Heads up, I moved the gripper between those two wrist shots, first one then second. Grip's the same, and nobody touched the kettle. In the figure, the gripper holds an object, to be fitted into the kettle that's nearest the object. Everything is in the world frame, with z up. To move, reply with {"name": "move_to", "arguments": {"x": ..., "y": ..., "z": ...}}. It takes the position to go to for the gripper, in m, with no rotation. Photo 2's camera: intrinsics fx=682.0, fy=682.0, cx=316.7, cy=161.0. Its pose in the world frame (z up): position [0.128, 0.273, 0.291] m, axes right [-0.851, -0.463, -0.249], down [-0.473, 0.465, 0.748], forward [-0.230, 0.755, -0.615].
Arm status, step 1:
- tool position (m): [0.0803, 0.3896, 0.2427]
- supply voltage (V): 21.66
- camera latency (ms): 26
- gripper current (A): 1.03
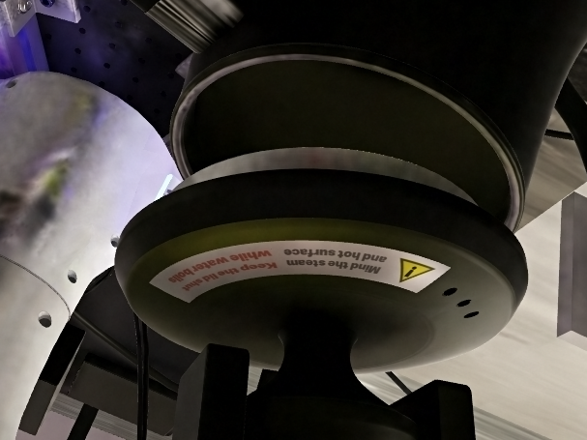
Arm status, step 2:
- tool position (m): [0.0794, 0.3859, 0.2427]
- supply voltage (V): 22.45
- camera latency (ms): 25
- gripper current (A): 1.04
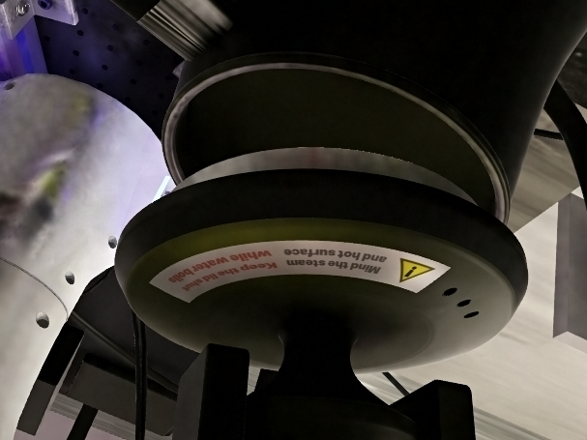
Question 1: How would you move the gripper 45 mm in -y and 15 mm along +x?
{"name": "move_to", "arguments": {"x": 0.0944, "y": 0.3409, "z": 0.2427}}
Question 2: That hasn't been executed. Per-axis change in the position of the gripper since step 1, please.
[-0.0009, -0.0037, 0.0000]
